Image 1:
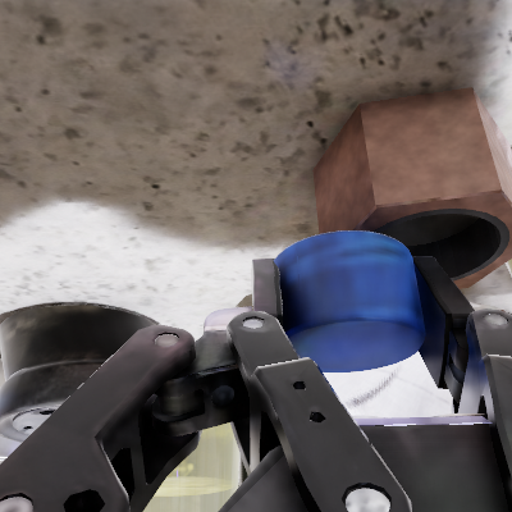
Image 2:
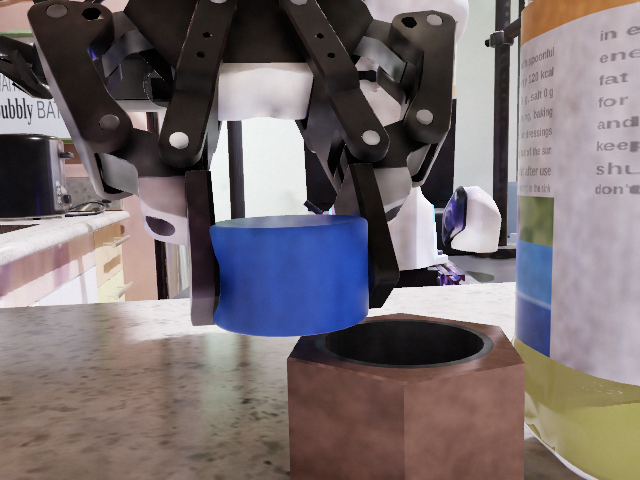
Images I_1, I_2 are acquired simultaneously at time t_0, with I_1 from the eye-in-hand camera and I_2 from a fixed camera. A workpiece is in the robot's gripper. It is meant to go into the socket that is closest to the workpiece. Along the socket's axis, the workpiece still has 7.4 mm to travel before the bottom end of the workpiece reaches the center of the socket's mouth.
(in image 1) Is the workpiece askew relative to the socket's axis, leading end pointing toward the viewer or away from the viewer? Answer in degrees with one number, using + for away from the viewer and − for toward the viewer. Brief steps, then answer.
Leading end at x=340, y=266
20 mm back along its center line: x=346, y=328
If it were straight, that would be at x=347, y=328
The difference has a component of 0.1 px away from the viewer
At about 1.42 px/mm, that's 0.1 / 1.42 = 0.1 mm
Its rear end leans asin(0.1 / 20) = 0° that way
So: 0
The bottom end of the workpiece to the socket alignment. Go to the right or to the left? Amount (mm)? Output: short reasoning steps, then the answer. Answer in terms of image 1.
Leading end at x=340, y=266, socket at x=428, y=252
Gap along the axis ≈ 7.4 mm
Pushed straight in, it lands at x=337, y=245
Its miss has a component of 88.6 px to the left
Scale that way ≈ 3.32 px/mm
Offset = 88.6 / 3.32 = 26.7 mm
So: right, 26.7 mm
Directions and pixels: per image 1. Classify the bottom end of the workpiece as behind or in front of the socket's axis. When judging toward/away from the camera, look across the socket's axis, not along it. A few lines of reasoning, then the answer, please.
Image 1: leading end at x=340, y=266, socket at x=428, y=252
Image 2: leading end at x=291, y=316, socket at x=402, y=340
Let g be the gap along the axis, d the offset away from image 1's camera, and s the offset to the right in image 1
s ≈ -26.7 mm
In image 1 it looks -1.1 mm out along the axis: 0.88 g + 0.48 d + 0.04 s = -1.1
In image 2 it looks 5.9 mm out along the axis: 0.96 g - 0.22 d + 0.16 s = 5.9
Solving: g = 7.5 mm, d = -13.7 mm
So: in front
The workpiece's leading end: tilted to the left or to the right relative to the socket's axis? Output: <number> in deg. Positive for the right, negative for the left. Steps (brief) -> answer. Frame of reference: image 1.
Leading end at x=340, y=266
20 mm back along its center line: x=346, y=328
If it were straight, that would be at x=347, y=328
The difference has a component of 0.9 px to the left
At about 3.58 px/mm, that's 0.9 / 3.58 = 0.3 mm
Its rear end leans asin(0.3 / 20) = 1° that way, so its leading end points to the right
So: +1
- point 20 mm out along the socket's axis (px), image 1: x=440, y=310
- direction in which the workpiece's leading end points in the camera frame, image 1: [-0.02, -0.88, 0.47]
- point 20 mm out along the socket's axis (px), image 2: x=401, y=267
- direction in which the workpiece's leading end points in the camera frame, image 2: [0.03, 0.99, 0.12]
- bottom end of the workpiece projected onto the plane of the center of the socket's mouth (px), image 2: x=291, y=343
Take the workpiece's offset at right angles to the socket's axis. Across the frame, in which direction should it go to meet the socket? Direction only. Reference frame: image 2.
right
